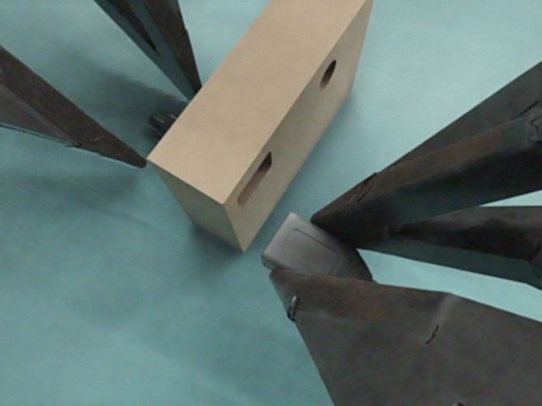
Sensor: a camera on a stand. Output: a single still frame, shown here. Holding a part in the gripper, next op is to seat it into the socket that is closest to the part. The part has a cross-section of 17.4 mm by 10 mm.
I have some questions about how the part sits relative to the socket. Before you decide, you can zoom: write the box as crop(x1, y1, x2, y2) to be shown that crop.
crop(180, 140, 390, 350)
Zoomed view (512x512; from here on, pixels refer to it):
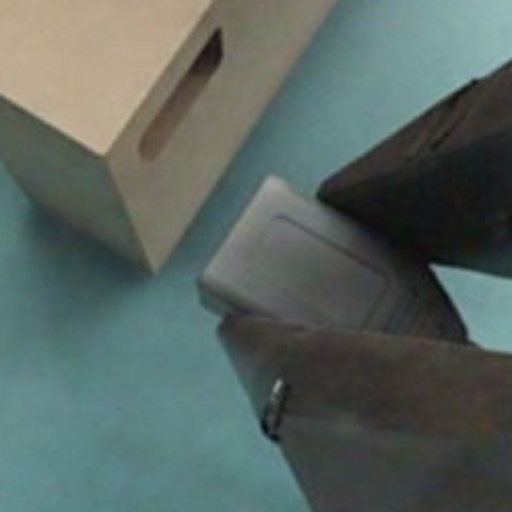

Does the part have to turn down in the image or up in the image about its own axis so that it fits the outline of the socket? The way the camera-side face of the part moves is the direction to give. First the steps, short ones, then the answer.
Across its leading end, its midline runs from (193, 292) to (267, 184)
Matched to the socket, that would run from (194, 295) to (267, 181)
So it's rolled about 7° up in the image
=> Down

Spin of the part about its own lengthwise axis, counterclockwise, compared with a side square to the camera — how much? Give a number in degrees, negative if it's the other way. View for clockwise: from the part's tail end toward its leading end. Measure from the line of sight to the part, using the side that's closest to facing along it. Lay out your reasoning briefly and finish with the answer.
Across its leading end, its midline runs from (193, 292) to (267, 184)
Square to the camera, that would run from (196, 297) to (265, 178)
So it's rolled about 18° clockwise
=> -18

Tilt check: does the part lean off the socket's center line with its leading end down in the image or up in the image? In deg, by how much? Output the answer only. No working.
Down, 1°

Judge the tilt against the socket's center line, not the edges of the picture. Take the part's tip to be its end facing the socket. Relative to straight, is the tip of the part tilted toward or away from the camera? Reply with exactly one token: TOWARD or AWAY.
AWAY

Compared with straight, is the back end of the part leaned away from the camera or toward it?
Toward the camera

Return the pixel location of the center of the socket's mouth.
(182, 99)

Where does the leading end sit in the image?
(231, 237)

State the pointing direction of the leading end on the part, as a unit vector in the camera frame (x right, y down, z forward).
[-0.84, -0.47, 0.27]

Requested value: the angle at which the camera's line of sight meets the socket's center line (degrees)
75°

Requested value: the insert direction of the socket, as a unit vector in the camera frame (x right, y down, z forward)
[-0.84, -0.50, 0.20]

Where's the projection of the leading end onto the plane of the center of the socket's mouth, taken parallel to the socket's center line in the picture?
(135, 179)

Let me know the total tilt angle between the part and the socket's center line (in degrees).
4°
